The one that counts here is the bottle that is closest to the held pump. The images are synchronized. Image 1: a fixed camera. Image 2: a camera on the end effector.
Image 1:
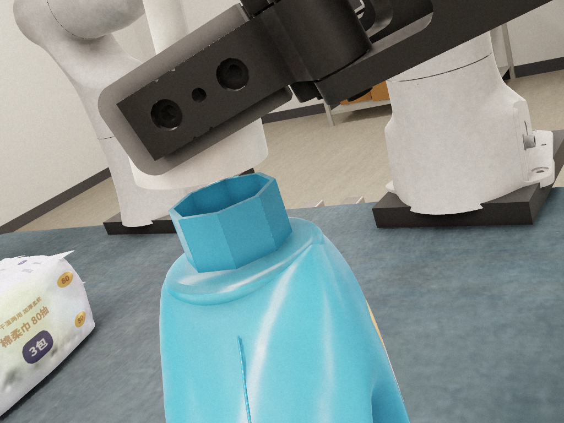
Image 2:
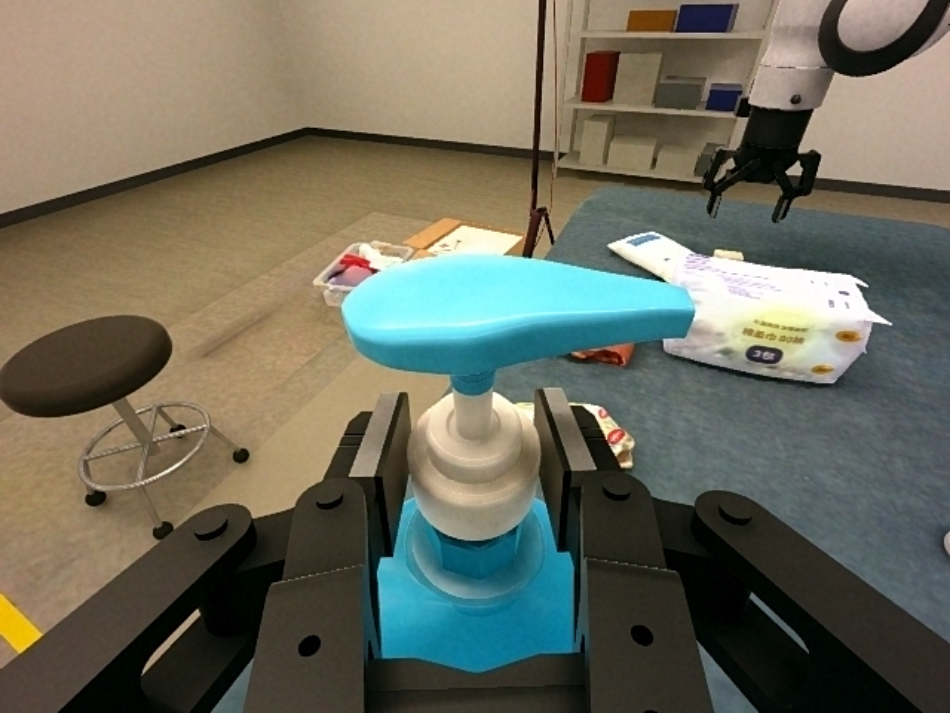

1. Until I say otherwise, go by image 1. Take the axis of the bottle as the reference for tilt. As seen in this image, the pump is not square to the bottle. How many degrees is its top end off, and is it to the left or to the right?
6 degrees, to the right
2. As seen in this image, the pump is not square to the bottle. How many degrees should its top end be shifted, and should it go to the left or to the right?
6 degrees, to the left
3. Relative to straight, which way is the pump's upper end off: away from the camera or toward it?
Its upper end is off toward the camera.
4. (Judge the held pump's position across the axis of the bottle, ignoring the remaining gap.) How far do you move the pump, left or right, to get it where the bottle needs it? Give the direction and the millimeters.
2 mm right
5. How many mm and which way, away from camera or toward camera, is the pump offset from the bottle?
1 mm away from the camera.
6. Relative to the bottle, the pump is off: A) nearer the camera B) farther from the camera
B
